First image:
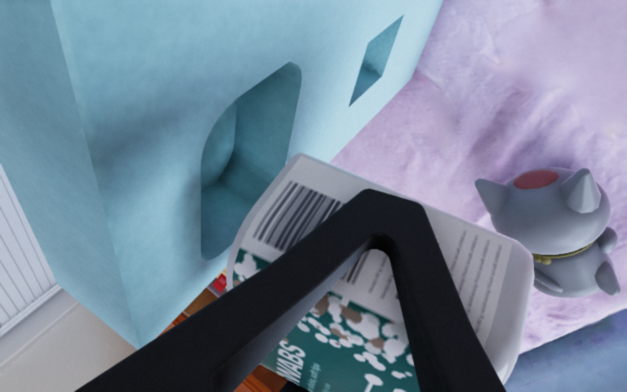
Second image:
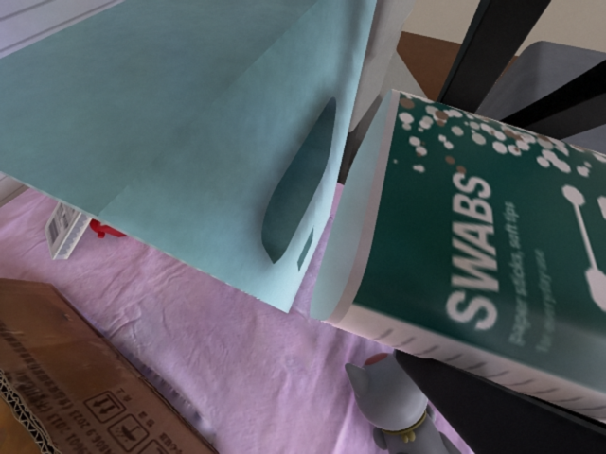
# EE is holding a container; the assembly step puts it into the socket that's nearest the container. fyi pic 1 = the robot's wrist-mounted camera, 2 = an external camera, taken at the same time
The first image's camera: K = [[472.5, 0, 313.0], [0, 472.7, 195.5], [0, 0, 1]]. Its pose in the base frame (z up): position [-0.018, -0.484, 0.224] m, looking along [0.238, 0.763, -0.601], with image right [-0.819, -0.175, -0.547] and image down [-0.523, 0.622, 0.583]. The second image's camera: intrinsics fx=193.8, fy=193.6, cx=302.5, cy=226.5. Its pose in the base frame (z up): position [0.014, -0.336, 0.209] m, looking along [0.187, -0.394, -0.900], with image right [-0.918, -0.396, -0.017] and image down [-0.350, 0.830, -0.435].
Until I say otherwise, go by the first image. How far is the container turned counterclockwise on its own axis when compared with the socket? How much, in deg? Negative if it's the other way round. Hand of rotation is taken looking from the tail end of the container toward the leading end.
1

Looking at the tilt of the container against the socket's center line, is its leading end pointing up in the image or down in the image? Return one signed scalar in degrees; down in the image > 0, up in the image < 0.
9

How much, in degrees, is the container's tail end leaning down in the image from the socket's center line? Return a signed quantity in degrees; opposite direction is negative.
-9

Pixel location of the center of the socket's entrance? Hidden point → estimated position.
(250, 170)

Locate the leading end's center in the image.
(268, 257)

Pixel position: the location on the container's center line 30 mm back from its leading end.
(365, 303)

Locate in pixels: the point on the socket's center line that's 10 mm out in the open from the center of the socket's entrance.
(277, 188)

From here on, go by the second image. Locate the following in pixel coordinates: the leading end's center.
(346, 205)

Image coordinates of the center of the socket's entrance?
(306, 183)

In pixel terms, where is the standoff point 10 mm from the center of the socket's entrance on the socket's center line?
(329, 191)

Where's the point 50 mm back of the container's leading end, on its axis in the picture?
(515, 262)

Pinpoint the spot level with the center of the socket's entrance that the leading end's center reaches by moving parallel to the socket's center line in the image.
(290, 186)

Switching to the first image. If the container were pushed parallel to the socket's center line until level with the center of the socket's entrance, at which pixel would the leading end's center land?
(219, 223)
